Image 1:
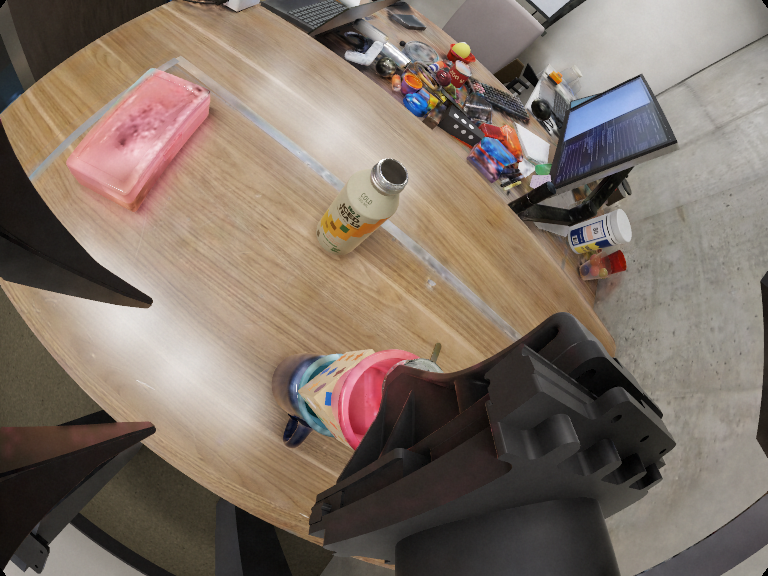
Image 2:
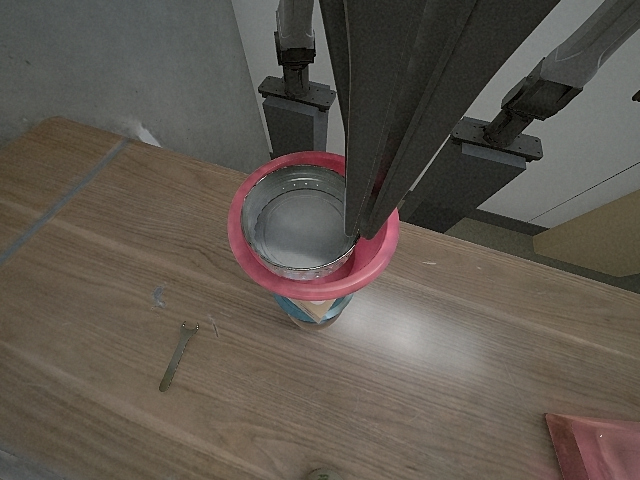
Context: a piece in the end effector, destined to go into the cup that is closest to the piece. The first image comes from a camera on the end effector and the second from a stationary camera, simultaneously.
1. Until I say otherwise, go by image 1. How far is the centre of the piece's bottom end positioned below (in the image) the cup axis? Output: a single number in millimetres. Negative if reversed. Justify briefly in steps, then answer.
Leading end at (408, 390), cup at (396, 407)
Gap along the axis ≈ 4.0 mm
Pushed straight in, it lands at (404, 390)
Its miss has a component of 18.9 px toward the top of the picture
Scale that way ≈ 1.64 px/mm
Offset = 18.9 / 1.64 = 11.5 mm
=> -11.5

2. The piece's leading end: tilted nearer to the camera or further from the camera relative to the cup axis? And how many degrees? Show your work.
If it were straight, the piece would be seen about 31° from end-on
It's seen about 31° from end-on
Its back end leans 31 - 31 = 0°
=> 0°

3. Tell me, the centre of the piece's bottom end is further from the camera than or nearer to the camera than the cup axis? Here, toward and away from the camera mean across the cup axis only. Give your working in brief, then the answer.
Image 1: leading end at (408, 390), cup at (396, 407)
Image 2: leading end at (305, 231), cup at (314, 210)
Let g be the gap along the axis, d the offset away from image 1's camera, and s the offset downward in image 1
s ≈ -11.5 mm
In image 1 it looks 4.7 mm out along the axis: 0.49 g + 0.87 d + 0.05 s = 4.7
In image 2 it looks -7.6 mm out along the axis: 0.55 g - 0.04 d + 0.84 s = -7.6
Solving: g = 4.0 mm, d = 3.8 mm
=> further

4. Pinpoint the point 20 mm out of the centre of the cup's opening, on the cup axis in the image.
(413, 411)

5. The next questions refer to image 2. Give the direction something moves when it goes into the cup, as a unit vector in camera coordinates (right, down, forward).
[-0.03, 0.42, 0.91]

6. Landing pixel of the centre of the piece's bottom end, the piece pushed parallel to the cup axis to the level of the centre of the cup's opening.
(305, 236)

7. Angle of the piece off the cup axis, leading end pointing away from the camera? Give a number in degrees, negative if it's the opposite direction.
0
